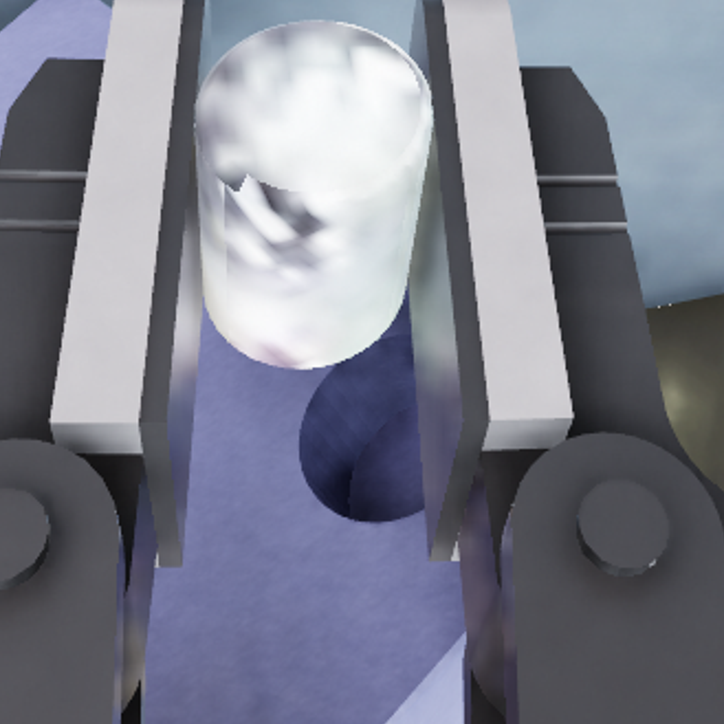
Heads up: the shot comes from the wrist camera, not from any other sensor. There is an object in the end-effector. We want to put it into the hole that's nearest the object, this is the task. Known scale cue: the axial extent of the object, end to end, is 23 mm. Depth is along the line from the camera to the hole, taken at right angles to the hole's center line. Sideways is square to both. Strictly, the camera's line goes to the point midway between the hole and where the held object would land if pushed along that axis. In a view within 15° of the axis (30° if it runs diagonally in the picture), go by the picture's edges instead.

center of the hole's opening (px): [391, 424]
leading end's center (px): [305, 278]
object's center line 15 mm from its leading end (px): [312, 172]
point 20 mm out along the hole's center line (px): [315, 321]
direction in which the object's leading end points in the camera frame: [-0.10, 0.65, 0.75]
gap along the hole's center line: 22 mm
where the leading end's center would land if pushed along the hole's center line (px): [390, 395]

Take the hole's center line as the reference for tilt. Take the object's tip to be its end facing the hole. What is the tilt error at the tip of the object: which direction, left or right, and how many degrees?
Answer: Left, 19°

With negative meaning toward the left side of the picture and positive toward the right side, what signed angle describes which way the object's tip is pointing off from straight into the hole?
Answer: -19°

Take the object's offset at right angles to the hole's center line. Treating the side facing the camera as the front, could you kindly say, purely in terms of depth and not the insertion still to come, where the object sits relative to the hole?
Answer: Behind it

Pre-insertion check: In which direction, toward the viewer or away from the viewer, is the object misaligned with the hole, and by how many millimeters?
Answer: Away from the viewer, 2 mm

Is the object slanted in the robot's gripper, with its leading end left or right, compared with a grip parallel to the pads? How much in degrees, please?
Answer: 0°
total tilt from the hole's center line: 23°
